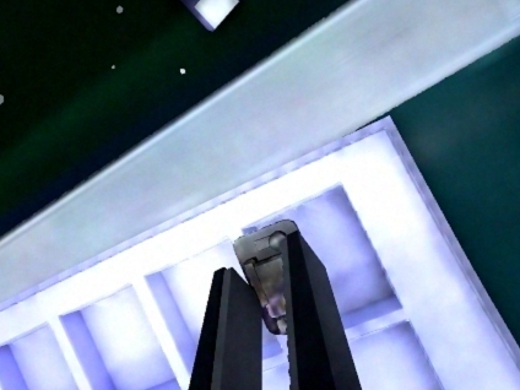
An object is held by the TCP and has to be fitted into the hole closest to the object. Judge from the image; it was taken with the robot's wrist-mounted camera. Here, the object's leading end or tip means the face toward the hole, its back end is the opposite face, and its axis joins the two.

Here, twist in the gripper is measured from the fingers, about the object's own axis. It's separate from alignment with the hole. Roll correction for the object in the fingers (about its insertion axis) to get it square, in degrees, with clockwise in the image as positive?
-5°
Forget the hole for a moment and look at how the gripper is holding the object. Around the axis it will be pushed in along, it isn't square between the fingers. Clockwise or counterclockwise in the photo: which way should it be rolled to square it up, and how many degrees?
counterclockwise, 5 degrees
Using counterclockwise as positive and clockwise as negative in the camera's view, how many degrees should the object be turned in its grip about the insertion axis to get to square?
+5°
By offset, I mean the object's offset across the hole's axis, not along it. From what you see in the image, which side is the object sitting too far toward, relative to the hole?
The left
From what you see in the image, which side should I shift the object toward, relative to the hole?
The right
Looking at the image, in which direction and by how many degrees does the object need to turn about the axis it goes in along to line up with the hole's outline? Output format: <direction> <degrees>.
counterclockwise 4
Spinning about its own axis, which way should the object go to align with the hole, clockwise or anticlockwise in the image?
It should go anticlockwise.
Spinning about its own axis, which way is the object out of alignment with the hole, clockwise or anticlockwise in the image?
It's out clockwise.
